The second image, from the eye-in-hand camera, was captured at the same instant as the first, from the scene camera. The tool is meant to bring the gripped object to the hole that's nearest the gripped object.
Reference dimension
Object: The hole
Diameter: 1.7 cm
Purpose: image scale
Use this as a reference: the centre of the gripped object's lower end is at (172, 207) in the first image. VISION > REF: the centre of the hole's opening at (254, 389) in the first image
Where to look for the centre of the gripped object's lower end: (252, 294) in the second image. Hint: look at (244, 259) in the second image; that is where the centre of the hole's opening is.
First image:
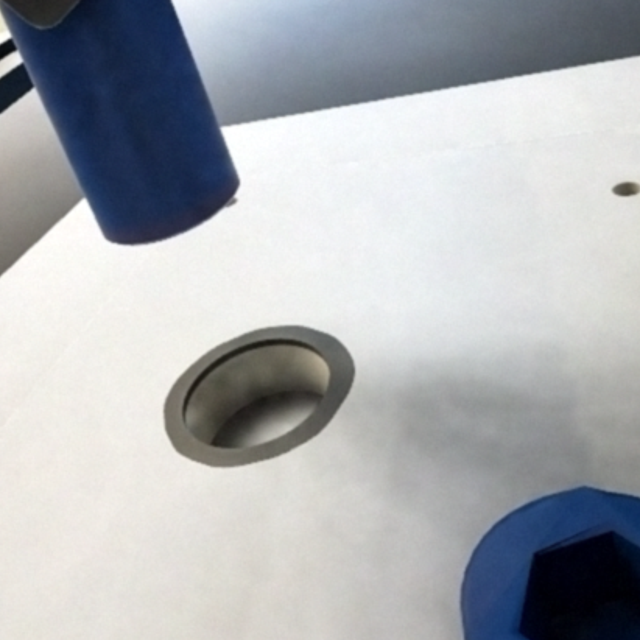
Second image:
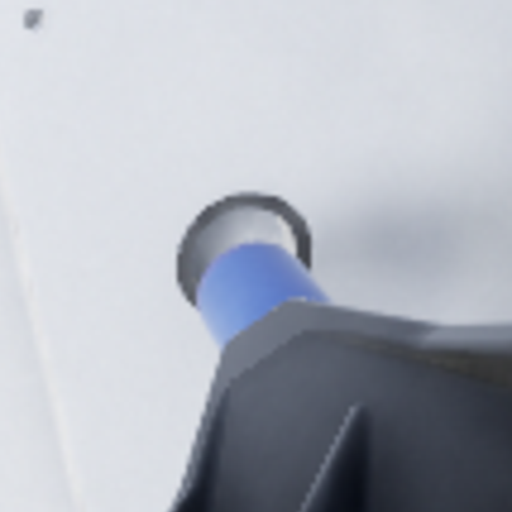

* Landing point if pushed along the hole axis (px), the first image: (236, 361)
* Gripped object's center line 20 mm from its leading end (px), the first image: (100, 37)
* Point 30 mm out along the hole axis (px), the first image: (156, 152)
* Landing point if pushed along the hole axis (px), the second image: (213, 241)
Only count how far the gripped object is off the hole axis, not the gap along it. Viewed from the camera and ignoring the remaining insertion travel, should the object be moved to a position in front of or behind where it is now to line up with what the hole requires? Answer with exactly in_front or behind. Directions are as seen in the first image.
in_front
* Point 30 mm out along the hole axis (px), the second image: (305, 340)
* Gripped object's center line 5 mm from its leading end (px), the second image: (262, 308)
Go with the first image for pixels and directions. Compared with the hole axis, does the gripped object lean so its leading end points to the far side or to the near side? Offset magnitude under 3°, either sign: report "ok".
ok
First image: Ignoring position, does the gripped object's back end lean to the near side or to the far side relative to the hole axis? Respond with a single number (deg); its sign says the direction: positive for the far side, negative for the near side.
1
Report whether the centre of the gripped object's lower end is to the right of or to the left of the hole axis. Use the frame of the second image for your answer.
Left
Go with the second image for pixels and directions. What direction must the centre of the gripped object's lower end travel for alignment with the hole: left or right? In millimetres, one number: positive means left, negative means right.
-5.1
